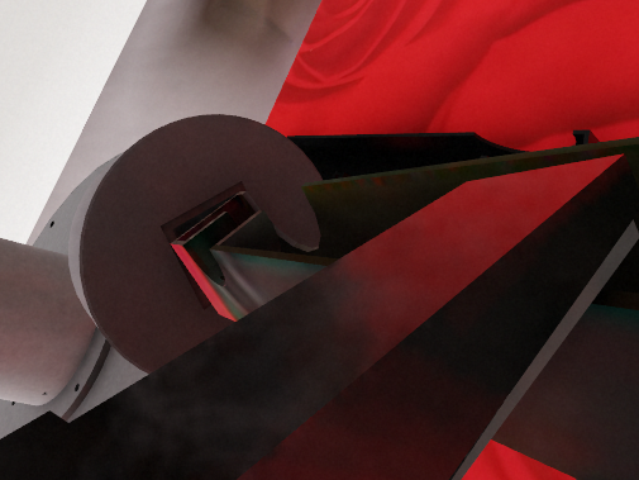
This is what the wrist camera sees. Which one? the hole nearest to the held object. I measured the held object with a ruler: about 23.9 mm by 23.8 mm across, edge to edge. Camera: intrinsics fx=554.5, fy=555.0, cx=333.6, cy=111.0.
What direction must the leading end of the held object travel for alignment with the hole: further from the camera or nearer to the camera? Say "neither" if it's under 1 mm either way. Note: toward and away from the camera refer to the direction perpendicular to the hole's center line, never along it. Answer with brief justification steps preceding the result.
Leading end at [229, 251], hole at [223, 243]
Gap along the axis ≈ 29.3 mm
Pushed straight in, it lands at [201, 248]
Its miss has a component of 20.7 px nearer to the camera
Scale that way ≈ 2.95 px/mm
Offset = 20.7 / 2.95 = 7.0 mm
Answer: further

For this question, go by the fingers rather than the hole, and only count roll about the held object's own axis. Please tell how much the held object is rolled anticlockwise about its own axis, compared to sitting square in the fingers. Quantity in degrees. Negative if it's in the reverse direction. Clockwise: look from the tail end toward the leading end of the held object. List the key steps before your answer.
Across its leading end, its midline runs from [194, 279] to [261, 225]
Square in the fingers, that would run from [190, 272] to [265, 231]
So it's rolled about 10° anticlockwise
Answer: +10

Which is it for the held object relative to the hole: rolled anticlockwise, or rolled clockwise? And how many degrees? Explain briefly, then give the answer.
Across its leading end, its midline runs from [194, 279] to [261, 225]
Matched to the hole, that would run from [192, 274] to [264, 229]
So it's rolled about 7° anticlockwise
Answer: anticlockwise, 7 degrees

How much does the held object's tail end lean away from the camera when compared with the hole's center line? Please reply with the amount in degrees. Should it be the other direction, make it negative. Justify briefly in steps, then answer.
Leading end at [229, 251]
50 mm back along its center line: [308, 262]
If it were straight, that would be at [305, 259]
The difference has a component of 3.2 px further from the camera
At about 4.39 px/mm, that's 3.2 / 4.39 = 0.7 mm
Its tail end leans asin(0.7 / 50) = 1° that way, so its leading end points nearer to the camera
Answer: +1

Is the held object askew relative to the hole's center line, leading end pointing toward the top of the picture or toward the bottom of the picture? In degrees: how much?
up, 1 degree

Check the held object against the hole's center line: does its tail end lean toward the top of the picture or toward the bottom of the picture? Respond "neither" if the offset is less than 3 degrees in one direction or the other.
neither
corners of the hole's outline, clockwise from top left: [172, 229], [238, 192], [270, 255], [207, 297]
